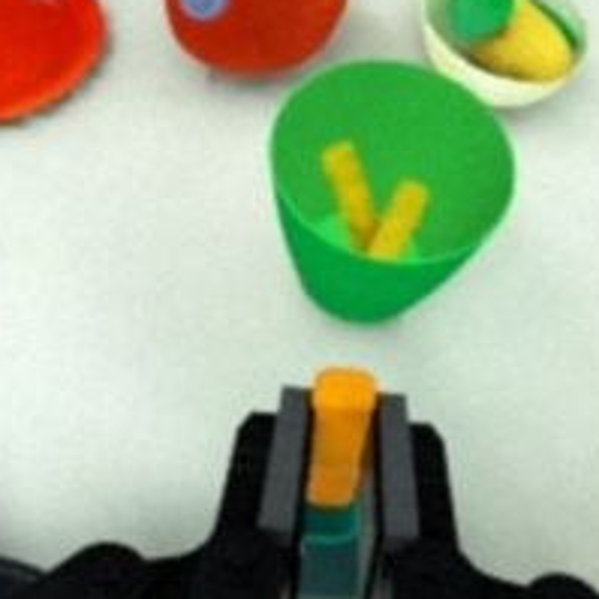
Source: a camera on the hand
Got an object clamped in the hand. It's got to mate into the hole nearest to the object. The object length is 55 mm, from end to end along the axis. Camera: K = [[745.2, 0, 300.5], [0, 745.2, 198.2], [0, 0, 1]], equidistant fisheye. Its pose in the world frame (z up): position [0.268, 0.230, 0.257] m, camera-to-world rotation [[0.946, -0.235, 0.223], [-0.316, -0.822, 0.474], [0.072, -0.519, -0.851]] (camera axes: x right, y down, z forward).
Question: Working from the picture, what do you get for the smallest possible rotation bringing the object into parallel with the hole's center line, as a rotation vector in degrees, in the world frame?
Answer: [-9, 0, 0]
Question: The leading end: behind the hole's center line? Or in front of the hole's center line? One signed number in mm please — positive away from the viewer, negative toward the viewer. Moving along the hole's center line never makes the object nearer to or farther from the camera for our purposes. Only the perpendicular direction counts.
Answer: -2.8
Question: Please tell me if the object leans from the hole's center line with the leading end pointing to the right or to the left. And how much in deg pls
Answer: 3° left
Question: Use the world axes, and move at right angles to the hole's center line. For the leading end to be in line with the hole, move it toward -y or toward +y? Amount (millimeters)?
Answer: 2.9 mm +y
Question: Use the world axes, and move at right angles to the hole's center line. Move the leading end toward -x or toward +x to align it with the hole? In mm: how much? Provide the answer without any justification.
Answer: 0.3 mm -x
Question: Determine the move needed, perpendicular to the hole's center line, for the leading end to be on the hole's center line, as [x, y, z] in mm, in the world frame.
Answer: [-0.3, 2.9, -1.0]
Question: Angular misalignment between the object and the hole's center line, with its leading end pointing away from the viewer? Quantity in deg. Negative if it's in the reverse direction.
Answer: 9
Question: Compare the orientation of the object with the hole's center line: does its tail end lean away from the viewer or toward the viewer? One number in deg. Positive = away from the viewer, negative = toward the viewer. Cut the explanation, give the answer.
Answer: -9
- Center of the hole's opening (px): [325, 514]
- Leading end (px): [329, 489]
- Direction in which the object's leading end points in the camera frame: [-0.02, 0.66, 0.75]
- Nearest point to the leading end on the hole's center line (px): [324, 479]
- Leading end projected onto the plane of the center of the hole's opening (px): [330, 523]
